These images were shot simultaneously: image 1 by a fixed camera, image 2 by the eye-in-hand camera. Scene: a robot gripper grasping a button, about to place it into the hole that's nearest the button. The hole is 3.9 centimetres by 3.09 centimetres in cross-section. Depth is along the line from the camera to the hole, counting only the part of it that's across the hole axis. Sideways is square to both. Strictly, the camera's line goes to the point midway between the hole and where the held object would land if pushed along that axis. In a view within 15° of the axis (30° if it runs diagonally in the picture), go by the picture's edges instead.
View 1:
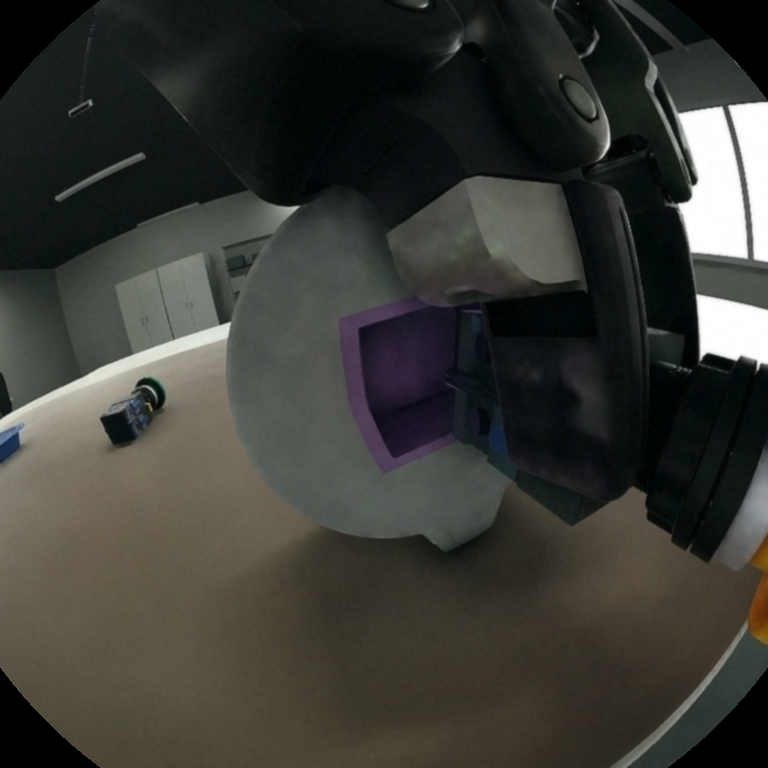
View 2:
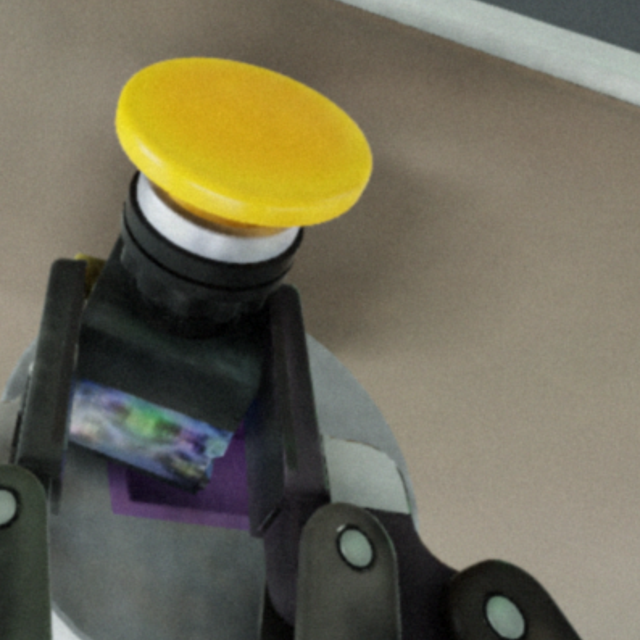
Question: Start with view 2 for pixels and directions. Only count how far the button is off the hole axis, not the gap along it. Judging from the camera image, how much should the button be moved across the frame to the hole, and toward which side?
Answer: 15.4 mm toward the right
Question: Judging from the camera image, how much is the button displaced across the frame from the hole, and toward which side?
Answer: 15.4 mm toward the left
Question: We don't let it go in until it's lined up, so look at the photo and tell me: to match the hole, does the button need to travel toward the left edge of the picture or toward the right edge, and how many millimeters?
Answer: Toward the right edge, 15.4 mm
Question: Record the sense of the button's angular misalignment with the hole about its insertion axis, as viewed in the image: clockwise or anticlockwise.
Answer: clockwise
